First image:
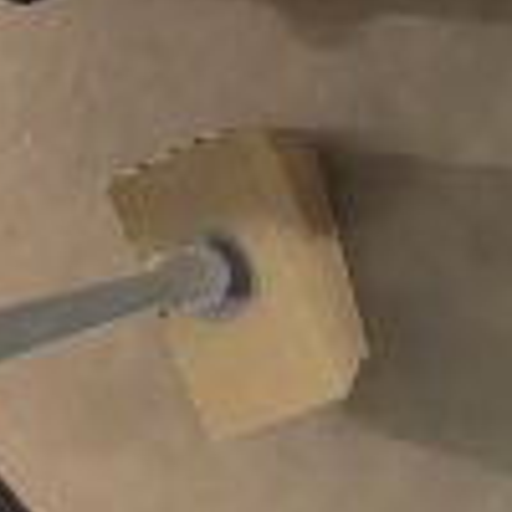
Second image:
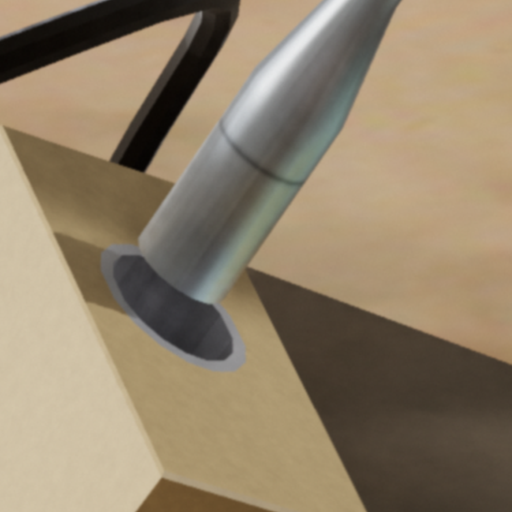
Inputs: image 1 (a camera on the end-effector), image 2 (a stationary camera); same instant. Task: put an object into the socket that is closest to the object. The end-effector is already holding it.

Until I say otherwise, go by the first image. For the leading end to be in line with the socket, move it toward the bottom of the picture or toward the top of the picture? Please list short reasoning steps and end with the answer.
Leading end at [203, 273], socket at [214, 276]
Gap along the axis ≈ 4.9 mm
Pushed straight in, it lands at [206, 271]
Its miss has a component of 4.6 px toward the top of the picture
Scale that way ≈ 3.96 px/mm
Offset = 4.6 / 3.96 = 1.2 mm
Answer: down
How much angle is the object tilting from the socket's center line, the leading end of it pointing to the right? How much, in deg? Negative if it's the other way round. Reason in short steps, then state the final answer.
Leading end at [203, 273]
50 mm back along its center line: [150, 283]
If it were straight, that would be at [158, 299]
The difference has a component of 7.4 px to the left
At about 4.68 px/mm, that's 7.4 / 4.68 = 1.6 mm
Its back end leans asin(1.6 / 50) = 2° that way, so its leading end points to the right
Answer: 2
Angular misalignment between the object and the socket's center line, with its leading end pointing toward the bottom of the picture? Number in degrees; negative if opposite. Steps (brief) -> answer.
Leading end at [203, 273]
50 mm back along its center line: [150, 283]
If it were straight, that would be at [158, 299]
The difference has a component of 16.0 px toward the top of the picture
At about 4.75 px/mm, that's 16.0 / 4.75 = 3.4 mm
Its back end leans asin(3.4 / 50) = 4° that way, so its leading end points toward the bottom of the picture
Answer: 4
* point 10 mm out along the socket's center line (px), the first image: [207, 281]
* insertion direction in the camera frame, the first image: [0.32, 0.02, 0.95]
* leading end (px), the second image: [180, 269]
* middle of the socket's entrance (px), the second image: [173, 307]
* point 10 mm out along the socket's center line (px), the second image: [213, 253]
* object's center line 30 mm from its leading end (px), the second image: [297, 93]
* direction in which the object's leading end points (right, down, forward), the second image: [-0.50, 0.79, 0.37]
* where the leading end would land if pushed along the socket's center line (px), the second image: [161, 296]
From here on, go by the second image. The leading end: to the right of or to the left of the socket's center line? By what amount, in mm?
left, 2.2 mm
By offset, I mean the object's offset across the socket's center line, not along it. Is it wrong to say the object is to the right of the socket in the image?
Yes
